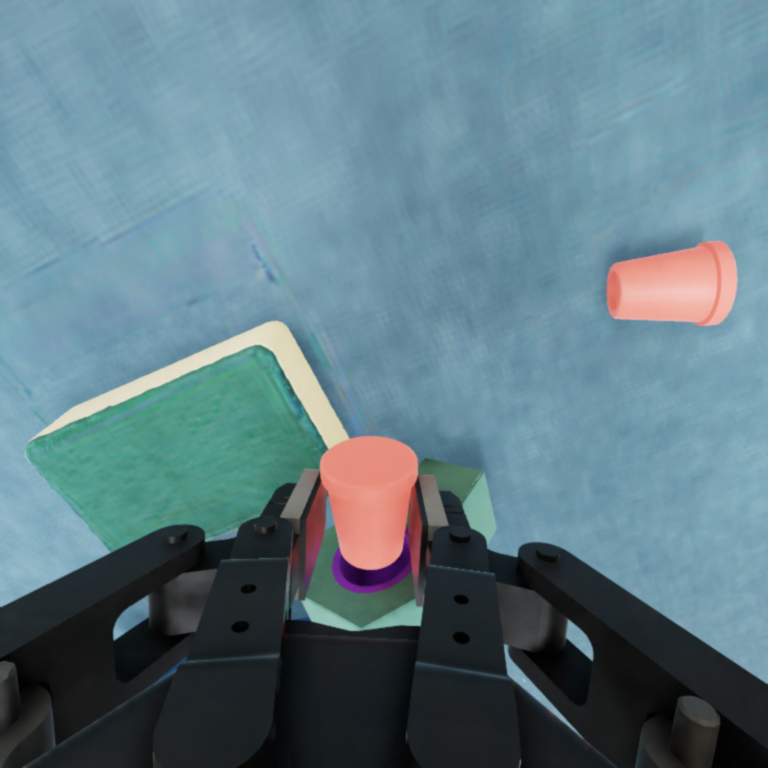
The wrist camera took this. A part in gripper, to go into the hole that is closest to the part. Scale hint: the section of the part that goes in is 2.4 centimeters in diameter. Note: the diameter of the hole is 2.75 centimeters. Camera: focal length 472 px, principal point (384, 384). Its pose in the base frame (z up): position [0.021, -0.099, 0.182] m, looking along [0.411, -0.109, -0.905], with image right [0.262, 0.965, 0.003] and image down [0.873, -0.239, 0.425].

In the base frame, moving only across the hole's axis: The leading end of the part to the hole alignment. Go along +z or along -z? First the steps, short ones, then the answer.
Move right ≈ 0.5 mm, along [0.00, 0.96, -0.27]
Move to the far side ≈ 11.8 mm, along [0.00, -0.27, -0.96]
z: 0.5 × -0.27 + 11.8 × -0.96 = -11.5 mm
=> -z
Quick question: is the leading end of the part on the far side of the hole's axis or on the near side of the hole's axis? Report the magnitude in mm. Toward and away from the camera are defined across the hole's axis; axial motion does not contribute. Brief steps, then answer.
Leading end at (371, 547), hole at (375, 554)
Gap along the axis ≈ 14.2 mm
Pushed straight in, it lands at (383, 578)
Its miss has a component of 24.8 px to the near side
Scale that way ≈ 2.11 px/mm
Offset = 24.8 / 2.11 = 11.8 mm
=> 11.8 mm to the near side
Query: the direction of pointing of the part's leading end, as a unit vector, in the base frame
[0.97, -0.25, 0.03]
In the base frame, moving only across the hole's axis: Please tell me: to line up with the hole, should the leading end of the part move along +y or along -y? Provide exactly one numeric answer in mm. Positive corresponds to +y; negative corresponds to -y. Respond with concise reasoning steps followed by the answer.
Move right ≈ 0.5 mm, along [0.00, 0.96, -0.27]
Move to the far side ≈ 11.8 mm, along [0.00, -0.27, -0.96]
y: 0.5 × 0.96 + 11.8 × -0.27 = -2.7 mm
=> -2.7
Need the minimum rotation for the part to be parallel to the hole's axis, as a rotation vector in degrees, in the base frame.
[0, 2, 14]
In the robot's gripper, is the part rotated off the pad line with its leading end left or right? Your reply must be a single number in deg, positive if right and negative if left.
4
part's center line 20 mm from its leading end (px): (370, 497)
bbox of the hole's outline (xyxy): [339, 526, 412, 586]
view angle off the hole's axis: 47 degrees
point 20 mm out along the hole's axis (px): (360, 512)
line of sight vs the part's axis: 48 degrees
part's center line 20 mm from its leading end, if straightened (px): (354, 500)
